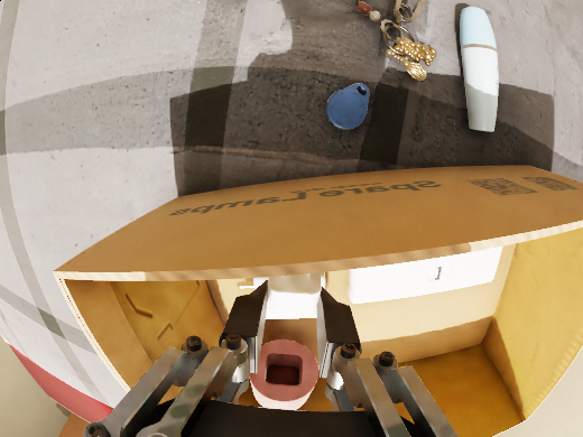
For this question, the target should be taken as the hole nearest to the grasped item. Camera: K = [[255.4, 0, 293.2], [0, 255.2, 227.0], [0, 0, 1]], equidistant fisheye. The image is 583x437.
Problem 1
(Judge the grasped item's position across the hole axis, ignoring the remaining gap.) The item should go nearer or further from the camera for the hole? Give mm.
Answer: Nearer, 19.7 mm.
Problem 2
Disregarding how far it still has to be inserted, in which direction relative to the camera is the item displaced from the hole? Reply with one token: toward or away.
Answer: away
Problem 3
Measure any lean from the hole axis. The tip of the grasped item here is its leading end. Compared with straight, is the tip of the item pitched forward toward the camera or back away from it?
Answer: The tip is pitched back away from the camera.
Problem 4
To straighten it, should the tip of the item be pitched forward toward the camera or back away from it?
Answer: The tip should be pitched forward toward the camera.
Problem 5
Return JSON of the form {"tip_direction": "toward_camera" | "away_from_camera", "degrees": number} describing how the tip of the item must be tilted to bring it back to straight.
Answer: {"tip_direction": "toward_camera", "degrees": 7}
